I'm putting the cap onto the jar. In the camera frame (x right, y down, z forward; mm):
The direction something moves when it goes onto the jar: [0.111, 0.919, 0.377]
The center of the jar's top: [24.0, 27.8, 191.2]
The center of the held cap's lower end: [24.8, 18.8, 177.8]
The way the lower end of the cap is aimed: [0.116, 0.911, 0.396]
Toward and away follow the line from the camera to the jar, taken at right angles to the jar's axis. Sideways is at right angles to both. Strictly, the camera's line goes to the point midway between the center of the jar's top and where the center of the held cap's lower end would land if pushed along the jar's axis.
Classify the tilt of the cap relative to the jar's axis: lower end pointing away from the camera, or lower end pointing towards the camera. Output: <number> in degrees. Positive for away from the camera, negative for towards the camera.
1

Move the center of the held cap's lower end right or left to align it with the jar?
Left

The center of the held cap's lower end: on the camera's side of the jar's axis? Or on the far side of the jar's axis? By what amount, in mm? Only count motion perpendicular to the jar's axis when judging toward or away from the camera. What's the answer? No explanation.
Camera's side, 8.7 mm
